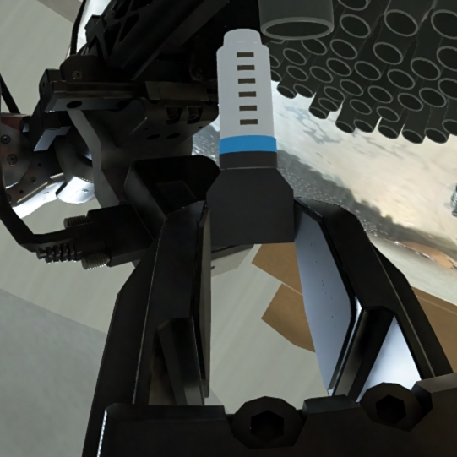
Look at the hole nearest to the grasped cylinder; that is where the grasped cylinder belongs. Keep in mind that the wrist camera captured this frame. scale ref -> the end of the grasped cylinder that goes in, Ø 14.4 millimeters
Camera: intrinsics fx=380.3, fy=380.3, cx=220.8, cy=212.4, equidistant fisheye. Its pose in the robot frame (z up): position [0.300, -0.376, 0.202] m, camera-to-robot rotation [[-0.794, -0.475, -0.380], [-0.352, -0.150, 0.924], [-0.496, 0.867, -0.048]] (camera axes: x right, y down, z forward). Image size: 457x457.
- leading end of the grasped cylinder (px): (242, 35)
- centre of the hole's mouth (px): (297, 30)
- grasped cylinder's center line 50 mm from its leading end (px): (250, 213)
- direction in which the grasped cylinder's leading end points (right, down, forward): [-0.04, -1.00, -0.05]
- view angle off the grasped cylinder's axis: 67 degrees
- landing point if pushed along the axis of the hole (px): (241, 31)
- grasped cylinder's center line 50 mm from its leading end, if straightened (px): (249, 211)
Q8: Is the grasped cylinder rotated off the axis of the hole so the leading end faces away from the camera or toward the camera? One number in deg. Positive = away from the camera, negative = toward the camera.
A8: 7
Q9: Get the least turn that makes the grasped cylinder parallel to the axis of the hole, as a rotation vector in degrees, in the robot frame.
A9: [-5, -3, -4]
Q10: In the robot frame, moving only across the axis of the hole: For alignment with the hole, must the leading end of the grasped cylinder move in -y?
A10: yes
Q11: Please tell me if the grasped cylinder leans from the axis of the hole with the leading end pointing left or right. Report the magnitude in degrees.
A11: left, 1 degree
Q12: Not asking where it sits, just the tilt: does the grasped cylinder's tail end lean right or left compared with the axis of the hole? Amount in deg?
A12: right, 1 degree
